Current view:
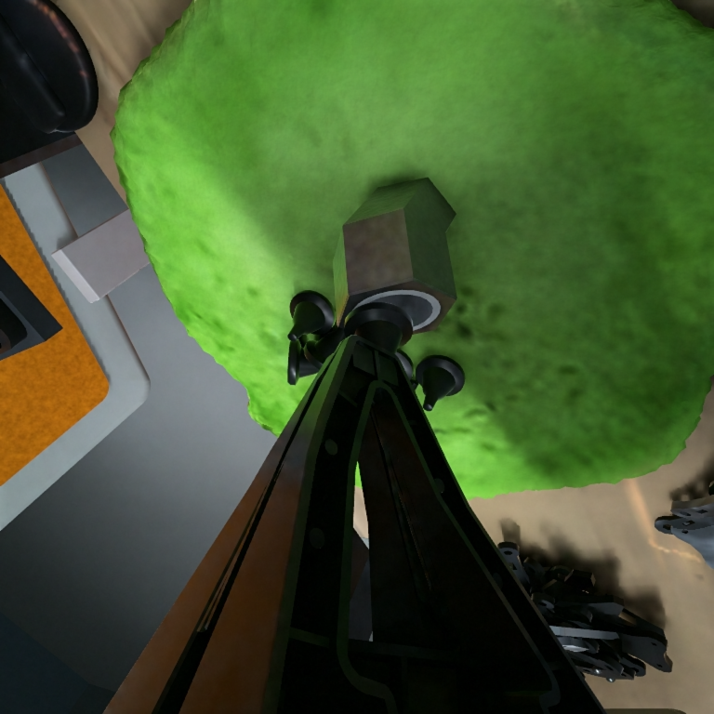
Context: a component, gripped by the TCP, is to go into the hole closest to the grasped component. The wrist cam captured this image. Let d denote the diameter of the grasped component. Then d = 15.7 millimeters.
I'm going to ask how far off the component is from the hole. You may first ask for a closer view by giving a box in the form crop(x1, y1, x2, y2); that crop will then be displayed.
crop(270, 260, 470, 460)
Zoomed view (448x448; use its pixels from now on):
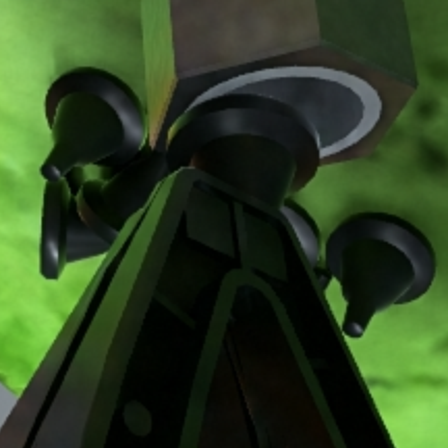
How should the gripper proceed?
Swing the component's tail end 5 degrees to the right and 12 degrees away from the viewer, pivoting on its leading end. Move the component 4.1 mm to the right and 0.7 mm away from the viewer. Then slide it straight in.
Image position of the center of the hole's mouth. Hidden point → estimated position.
x=280, y=120
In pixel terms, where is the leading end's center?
x=242, y=139
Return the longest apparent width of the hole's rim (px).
167 px
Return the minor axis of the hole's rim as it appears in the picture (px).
81 px
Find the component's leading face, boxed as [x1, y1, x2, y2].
[166, 87, 319, 185]
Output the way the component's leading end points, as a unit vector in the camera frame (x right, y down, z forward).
[0.03, -0.81, 0.59]
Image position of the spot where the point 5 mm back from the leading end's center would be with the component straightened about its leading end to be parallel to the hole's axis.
x=247, y=182
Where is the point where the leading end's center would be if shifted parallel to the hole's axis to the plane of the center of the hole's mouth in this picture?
x=241, y=121
